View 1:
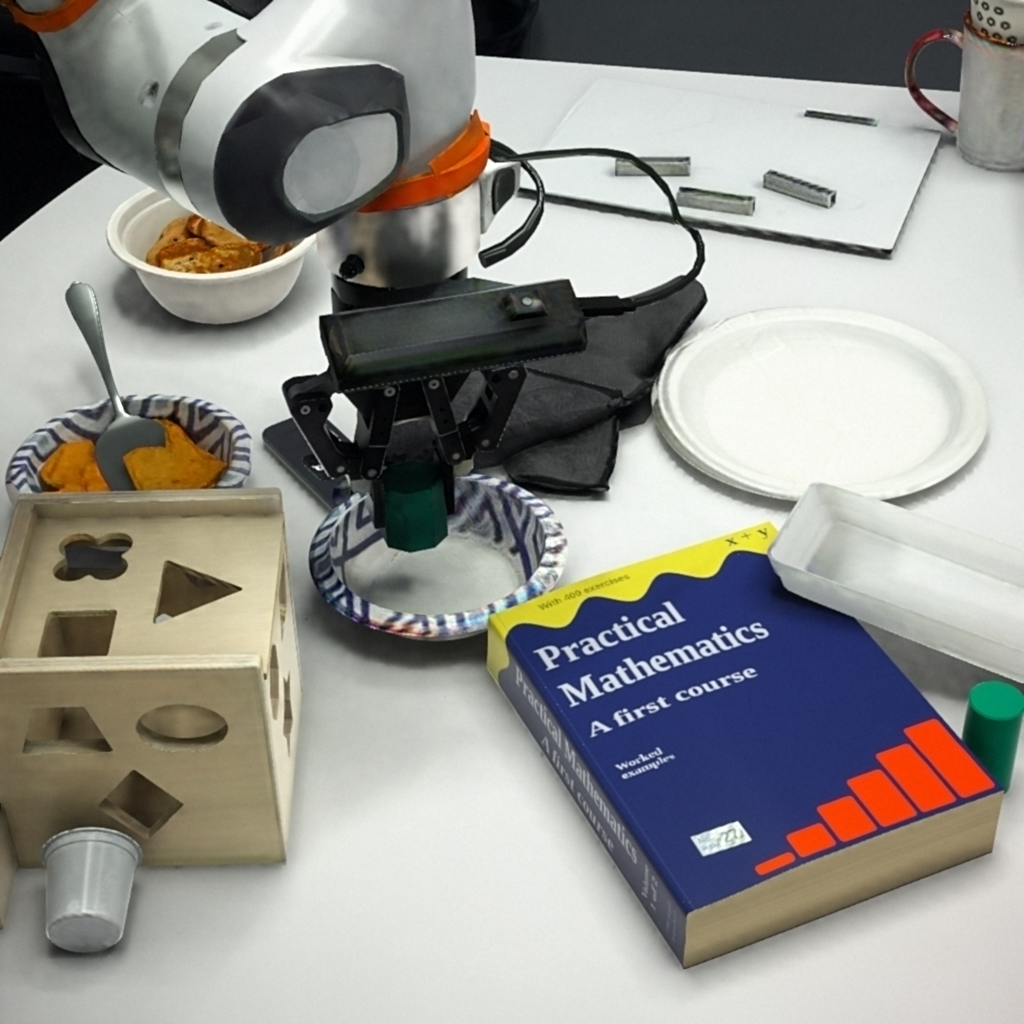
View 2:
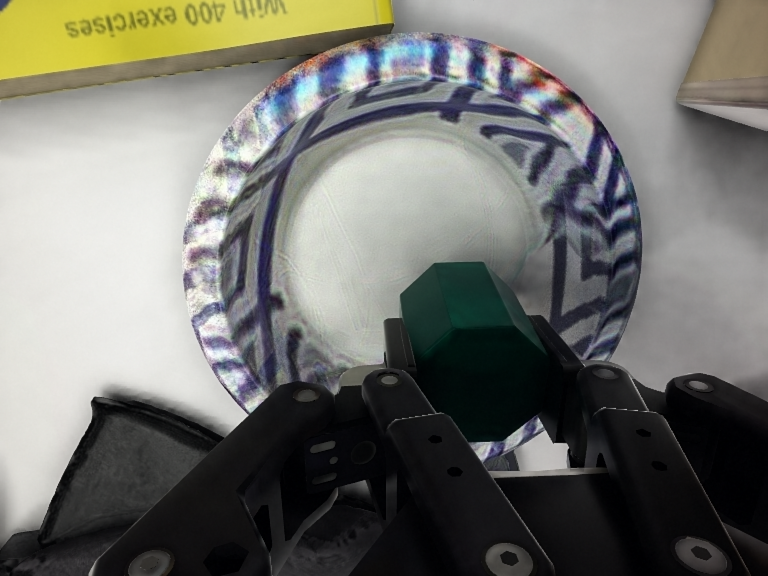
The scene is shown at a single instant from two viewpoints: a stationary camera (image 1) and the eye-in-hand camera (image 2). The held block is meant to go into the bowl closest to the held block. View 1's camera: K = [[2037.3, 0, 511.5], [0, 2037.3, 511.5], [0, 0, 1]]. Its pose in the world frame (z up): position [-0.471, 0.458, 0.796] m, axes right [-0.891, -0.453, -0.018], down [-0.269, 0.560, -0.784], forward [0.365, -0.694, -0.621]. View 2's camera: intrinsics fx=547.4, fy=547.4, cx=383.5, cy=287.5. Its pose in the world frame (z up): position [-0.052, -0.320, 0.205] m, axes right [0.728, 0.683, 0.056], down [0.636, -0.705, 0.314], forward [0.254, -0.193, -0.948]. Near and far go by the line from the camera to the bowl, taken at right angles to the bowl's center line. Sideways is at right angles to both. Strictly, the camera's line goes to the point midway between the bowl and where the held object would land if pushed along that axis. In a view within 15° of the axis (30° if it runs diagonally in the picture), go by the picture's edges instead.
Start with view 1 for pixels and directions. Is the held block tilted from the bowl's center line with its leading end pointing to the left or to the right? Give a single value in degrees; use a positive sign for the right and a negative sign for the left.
2
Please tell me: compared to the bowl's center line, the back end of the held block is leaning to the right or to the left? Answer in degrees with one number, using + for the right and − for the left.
-2
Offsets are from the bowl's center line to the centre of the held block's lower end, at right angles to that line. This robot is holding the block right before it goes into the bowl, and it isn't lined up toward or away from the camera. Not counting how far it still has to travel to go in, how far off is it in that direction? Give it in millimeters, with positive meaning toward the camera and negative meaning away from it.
-5.3 mm
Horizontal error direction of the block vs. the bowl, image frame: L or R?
L
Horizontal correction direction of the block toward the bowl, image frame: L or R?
R
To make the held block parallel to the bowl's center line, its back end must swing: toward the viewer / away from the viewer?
Toward
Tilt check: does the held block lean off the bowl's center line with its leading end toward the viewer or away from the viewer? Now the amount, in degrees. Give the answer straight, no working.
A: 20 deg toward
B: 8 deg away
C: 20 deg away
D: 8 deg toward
D
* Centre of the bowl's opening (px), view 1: (437, 544)
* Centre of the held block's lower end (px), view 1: (415, 535)
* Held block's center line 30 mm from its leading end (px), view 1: (410, 491)
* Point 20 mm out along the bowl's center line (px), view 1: (436, 517)
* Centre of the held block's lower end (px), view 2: (455, 313)
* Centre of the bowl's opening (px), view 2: (419, 287)
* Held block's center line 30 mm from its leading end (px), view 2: (473, 366)
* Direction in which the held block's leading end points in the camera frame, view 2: [-0.05, -0.45, 0.89]
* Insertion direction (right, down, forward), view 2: [-0.06, -0.31, 0.95]
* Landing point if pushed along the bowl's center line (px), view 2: (453, 309)
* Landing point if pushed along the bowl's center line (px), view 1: (415, 539)
